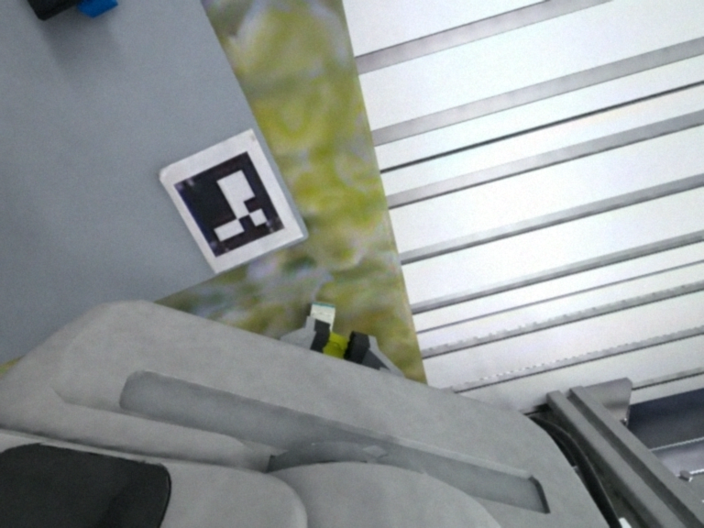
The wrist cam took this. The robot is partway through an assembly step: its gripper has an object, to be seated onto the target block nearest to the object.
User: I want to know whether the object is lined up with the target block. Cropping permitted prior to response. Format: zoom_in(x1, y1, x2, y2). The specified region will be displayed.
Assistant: zoom_in(290, 260, 390, 360)
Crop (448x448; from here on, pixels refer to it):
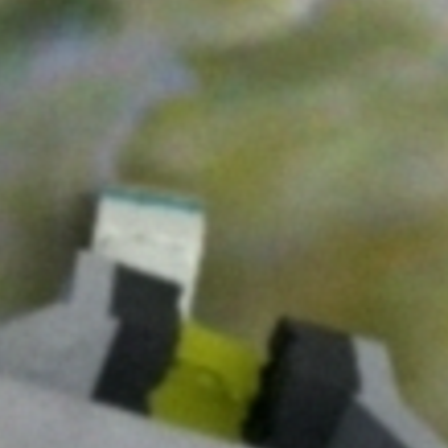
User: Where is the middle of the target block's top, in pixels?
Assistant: (135, 310)
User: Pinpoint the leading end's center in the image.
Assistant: (185, 375)
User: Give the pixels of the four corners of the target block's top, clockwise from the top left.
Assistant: (100, 239), (193, 254), (167, 379), (78, 366)
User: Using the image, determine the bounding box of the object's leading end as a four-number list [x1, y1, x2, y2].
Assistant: [109, 307, 262, 440]
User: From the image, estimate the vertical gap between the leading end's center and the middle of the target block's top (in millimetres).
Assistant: 16.4 mm
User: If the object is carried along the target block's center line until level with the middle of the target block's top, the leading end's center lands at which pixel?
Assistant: (188, 314)
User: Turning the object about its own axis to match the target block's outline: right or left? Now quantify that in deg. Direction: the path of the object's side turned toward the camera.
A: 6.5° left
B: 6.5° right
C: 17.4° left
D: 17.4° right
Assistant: C
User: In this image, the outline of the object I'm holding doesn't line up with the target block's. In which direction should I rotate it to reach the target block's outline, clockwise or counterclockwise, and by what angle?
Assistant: Counterclockwise, 17.4°.
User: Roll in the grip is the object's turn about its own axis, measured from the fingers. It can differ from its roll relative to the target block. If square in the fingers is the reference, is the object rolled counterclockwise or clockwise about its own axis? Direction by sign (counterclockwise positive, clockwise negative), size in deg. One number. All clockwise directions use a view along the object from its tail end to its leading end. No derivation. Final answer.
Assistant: -7.7
